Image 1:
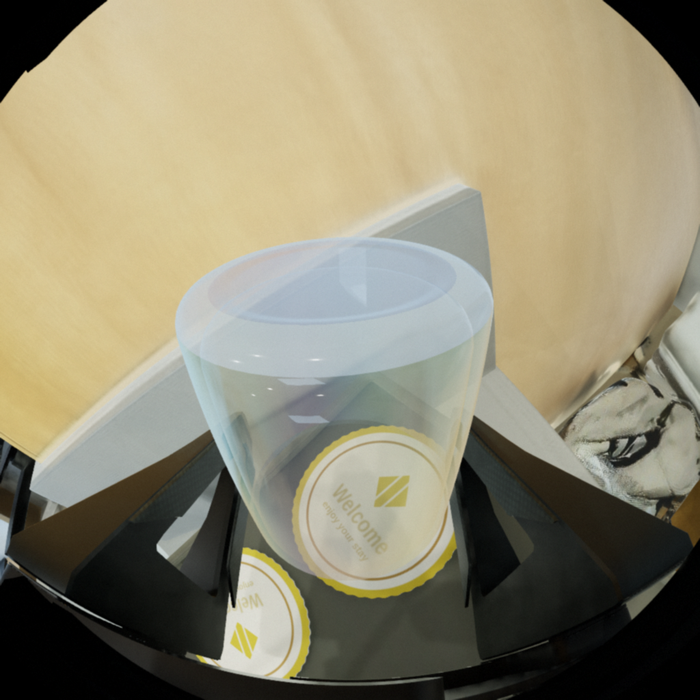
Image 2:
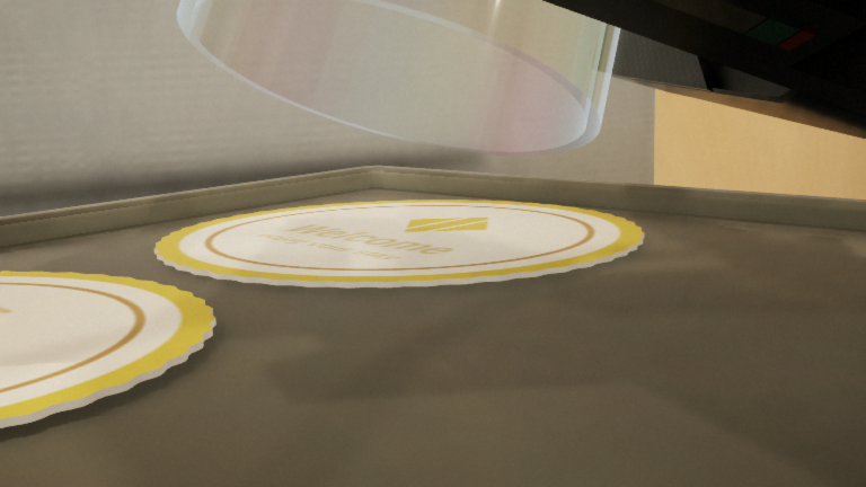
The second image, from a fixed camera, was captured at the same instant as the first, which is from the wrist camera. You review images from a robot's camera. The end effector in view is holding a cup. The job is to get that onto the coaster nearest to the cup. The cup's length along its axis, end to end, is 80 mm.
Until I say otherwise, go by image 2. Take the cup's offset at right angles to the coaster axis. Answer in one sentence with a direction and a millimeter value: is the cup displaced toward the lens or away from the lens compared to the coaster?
It is displaced 3.0 mm away from the lens.
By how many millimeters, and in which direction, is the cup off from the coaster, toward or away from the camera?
3.0 mm away from the camera
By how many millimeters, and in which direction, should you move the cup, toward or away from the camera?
3.0 mm toward the camera
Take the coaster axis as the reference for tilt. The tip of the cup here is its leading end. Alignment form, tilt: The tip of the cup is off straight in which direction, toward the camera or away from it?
The tip is off straight by 19.6° toward the camera.
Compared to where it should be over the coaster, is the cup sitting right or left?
left
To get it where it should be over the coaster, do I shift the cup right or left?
right
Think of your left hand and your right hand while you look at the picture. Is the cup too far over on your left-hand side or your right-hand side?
It's too far over on the left-hand side.
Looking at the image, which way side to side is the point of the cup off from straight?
Left
